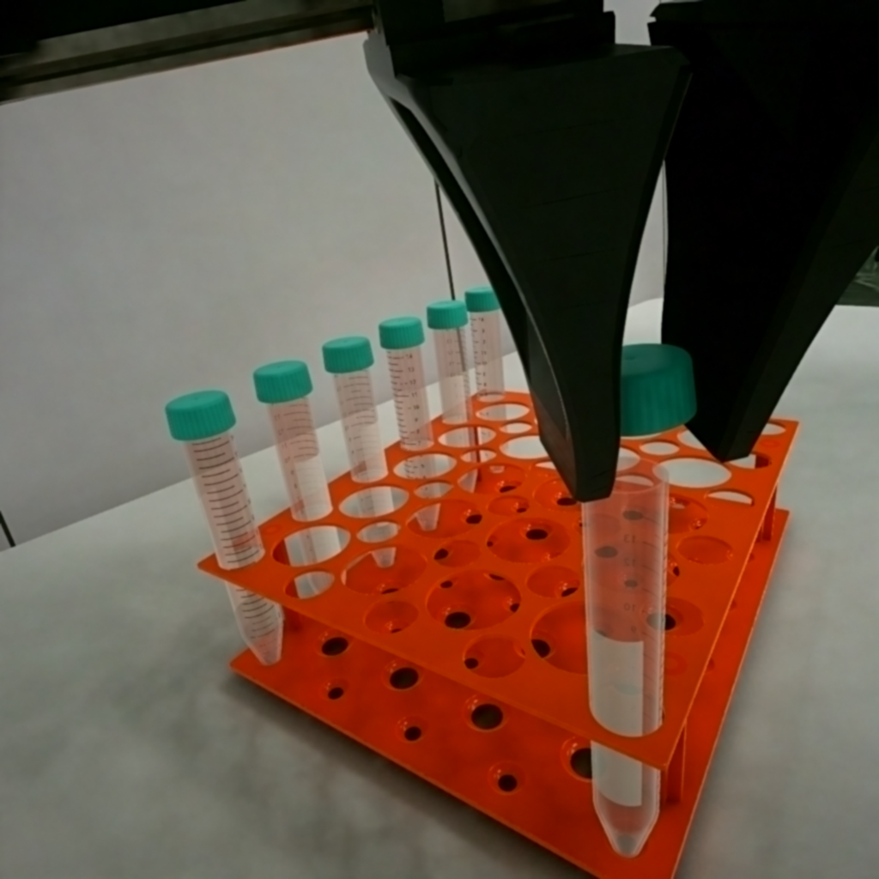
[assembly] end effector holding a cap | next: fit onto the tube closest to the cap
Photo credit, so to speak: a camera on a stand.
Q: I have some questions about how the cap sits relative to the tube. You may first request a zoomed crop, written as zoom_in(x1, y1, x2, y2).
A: zoom_in(500, 280, 760, 540)
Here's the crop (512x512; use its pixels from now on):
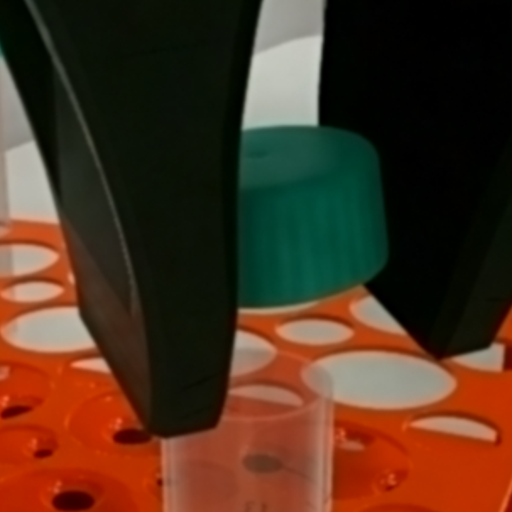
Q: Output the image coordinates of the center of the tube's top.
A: (244, 381)
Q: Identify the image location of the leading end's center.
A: (267, 262)
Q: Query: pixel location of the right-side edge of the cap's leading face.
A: (388, 253)
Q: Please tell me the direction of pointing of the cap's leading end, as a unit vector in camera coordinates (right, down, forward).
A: [0.20, 0.90, 0.38]
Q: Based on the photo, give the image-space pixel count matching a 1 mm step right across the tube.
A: 10.3
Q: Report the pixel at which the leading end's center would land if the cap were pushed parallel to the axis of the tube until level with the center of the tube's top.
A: (266, 389)
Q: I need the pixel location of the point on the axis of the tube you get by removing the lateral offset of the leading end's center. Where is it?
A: (245, 256)
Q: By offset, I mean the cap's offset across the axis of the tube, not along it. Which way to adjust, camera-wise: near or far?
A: Far.
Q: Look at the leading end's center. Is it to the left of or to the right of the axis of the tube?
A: Right
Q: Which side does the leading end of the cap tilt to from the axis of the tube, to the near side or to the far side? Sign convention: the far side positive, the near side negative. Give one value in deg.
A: +1.4
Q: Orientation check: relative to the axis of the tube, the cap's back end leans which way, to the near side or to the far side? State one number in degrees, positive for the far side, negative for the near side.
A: -1.4
